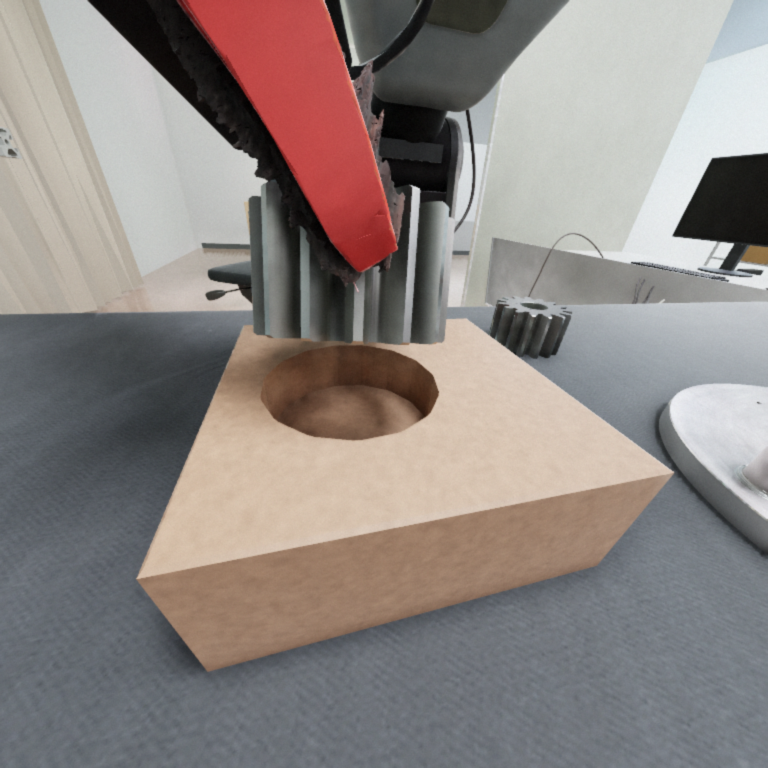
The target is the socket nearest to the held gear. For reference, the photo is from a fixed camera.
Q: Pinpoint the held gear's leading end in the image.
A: (352, 337)
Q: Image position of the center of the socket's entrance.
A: (352, 381)
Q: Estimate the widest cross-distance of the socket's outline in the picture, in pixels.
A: 178 px
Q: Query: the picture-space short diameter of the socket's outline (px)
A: 95 px
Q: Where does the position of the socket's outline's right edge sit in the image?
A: (436, 381)
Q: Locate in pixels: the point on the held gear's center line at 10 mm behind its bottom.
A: (353, 293)
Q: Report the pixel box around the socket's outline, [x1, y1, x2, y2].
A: [260, 345, 438, 440]
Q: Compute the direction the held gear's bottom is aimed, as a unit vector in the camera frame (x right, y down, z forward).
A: [-0.05, 0.98, 0.20]
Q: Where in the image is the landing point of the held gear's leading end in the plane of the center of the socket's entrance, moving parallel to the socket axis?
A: (352, 381)
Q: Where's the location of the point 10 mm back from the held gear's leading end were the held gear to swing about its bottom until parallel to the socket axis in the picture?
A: (352, 294)
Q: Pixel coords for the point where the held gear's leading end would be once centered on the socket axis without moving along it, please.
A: (352, 336)
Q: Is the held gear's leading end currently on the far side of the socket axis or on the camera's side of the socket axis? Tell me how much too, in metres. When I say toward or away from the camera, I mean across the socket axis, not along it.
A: Camera's side, 0.0003 m
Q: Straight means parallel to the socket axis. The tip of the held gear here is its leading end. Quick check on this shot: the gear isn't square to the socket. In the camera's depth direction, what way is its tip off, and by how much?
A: Toward the camera, 20°
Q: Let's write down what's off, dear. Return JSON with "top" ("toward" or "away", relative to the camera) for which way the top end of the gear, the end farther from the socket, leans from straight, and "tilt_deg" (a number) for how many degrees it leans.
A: {"top": "away", "tilt_deg": 20}
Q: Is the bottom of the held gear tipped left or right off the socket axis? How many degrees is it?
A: Left, 2 degrees
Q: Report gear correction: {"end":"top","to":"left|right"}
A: {"end":"top","to":"left"}
